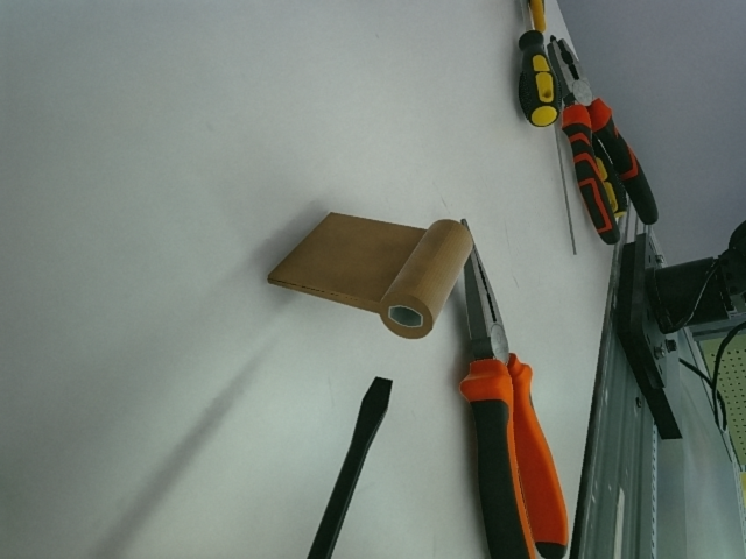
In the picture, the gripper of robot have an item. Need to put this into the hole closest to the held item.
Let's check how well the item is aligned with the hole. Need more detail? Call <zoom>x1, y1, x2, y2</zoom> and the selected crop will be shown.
<zoom>240, 260, 470, 490</zoom>
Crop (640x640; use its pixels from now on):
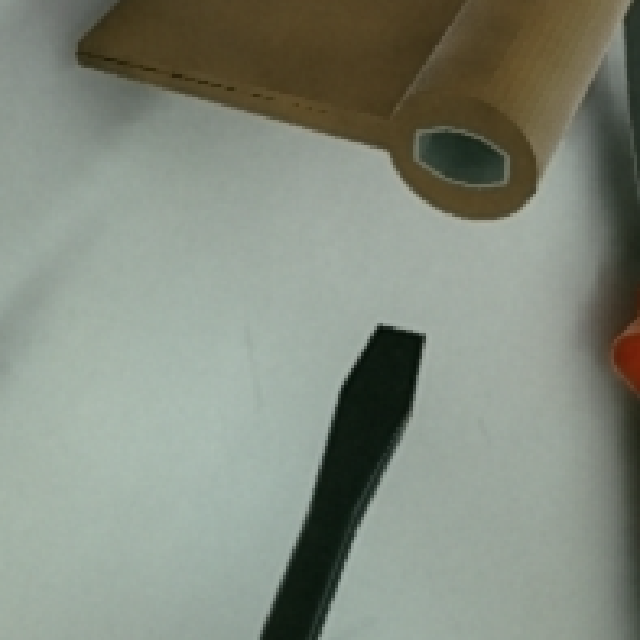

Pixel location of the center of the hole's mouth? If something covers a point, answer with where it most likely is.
[461, 157]

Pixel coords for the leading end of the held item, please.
[401, 331]

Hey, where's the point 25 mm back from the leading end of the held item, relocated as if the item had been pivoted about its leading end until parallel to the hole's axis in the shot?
[291, 533]

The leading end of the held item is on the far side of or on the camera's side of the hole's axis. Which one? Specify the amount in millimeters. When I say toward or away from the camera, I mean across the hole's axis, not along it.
Far side, 10.3 mm

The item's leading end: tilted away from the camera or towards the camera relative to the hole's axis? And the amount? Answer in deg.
0°

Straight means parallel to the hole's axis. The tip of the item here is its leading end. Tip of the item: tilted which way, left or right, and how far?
7° to the left

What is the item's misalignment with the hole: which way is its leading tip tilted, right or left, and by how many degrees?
Left, 7 degrees

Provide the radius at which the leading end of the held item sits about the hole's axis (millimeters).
10.8 mm
